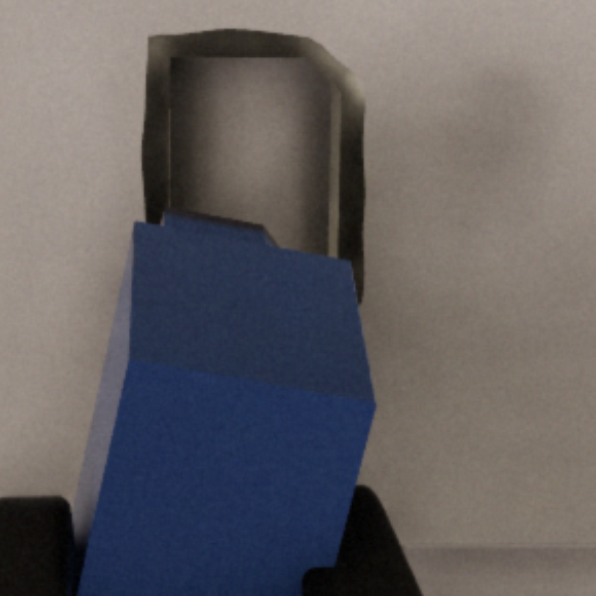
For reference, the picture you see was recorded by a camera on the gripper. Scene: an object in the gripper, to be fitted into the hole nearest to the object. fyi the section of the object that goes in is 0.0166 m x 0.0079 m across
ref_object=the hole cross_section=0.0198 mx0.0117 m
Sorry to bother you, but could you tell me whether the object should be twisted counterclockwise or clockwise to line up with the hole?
Counterclockwise

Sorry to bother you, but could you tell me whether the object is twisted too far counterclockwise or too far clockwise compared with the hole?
Clockwise

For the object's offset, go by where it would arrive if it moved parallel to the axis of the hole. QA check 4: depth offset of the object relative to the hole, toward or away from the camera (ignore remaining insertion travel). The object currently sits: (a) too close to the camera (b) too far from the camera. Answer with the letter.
b

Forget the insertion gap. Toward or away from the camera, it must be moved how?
Toward the camera

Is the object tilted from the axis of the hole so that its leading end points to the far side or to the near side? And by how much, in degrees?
7 degrees to the near side

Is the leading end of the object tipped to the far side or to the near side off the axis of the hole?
Near side
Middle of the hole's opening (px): (254, 200)
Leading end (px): (202, 345)
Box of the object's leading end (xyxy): [113, 206, 287, 470]
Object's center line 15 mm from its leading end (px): (205, 465)
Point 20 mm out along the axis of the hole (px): (263, 284)
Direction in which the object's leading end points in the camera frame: [-0.09, -0.35, 0.93]

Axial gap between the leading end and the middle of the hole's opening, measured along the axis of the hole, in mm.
Can't tell exactly from nearly end-on: roughly 19 to 35 mm. A look from the side would help.
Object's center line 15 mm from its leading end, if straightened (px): (204, 434)
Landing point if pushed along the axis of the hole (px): (200, 249)
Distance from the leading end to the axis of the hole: 5 mm
